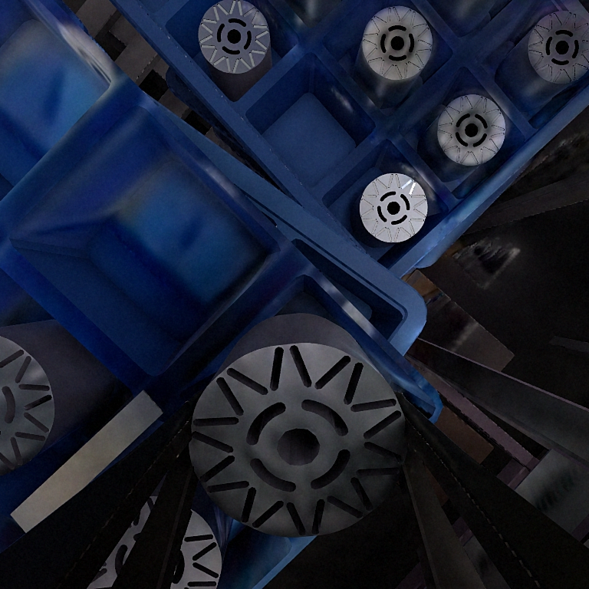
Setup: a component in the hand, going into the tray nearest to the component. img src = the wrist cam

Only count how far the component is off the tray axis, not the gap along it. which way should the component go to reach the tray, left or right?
right

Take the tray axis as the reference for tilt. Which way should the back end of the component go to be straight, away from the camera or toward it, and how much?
Toward the camera, 6 degrees.

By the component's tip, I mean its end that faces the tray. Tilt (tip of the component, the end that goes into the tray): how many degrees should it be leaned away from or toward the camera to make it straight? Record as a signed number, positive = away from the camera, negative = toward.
6°

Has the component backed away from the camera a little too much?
No
